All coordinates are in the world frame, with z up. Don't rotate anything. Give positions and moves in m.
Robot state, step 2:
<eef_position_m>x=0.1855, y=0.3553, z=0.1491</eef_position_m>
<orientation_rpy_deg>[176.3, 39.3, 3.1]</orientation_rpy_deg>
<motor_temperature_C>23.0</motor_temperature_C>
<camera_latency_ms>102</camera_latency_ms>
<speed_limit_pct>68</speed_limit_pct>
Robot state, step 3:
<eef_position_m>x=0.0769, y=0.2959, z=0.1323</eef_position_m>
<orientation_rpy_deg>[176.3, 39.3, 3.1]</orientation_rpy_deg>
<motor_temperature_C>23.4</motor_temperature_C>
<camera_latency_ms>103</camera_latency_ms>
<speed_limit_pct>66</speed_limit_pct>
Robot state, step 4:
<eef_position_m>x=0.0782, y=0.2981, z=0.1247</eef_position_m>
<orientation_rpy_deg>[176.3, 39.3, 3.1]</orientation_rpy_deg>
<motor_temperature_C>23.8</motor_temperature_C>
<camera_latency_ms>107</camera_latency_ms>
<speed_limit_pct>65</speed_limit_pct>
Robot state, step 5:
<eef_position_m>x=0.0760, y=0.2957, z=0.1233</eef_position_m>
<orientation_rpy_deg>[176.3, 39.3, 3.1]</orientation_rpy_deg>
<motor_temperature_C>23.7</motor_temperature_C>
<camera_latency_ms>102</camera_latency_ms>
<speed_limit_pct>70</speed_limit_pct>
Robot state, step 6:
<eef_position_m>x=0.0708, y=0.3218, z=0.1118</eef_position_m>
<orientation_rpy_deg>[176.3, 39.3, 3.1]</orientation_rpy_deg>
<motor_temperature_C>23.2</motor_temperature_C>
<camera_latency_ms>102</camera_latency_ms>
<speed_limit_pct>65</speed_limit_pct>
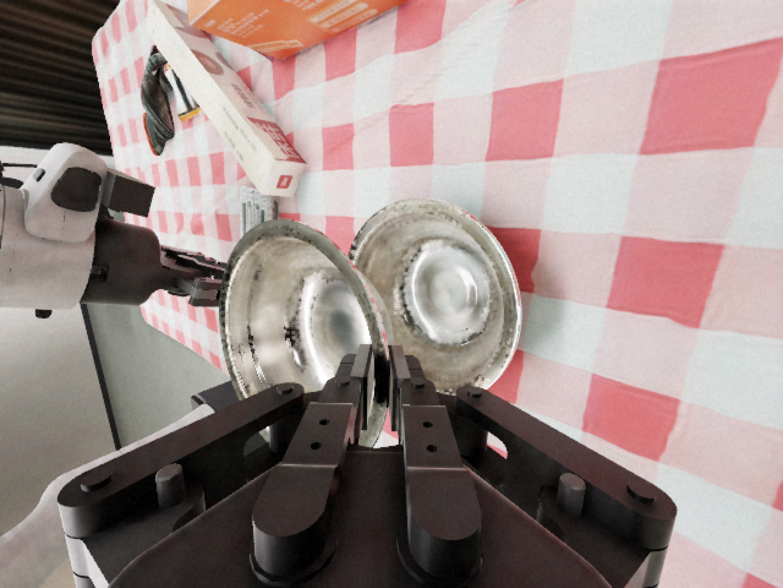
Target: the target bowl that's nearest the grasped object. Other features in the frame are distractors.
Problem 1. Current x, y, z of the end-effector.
x=0.0708, y=0.3218, z=0.1118
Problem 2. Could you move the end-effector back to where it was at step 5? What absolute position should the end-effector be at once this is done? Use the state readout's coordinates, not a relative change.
x=0.0760, y=0.2957, z=0.1233
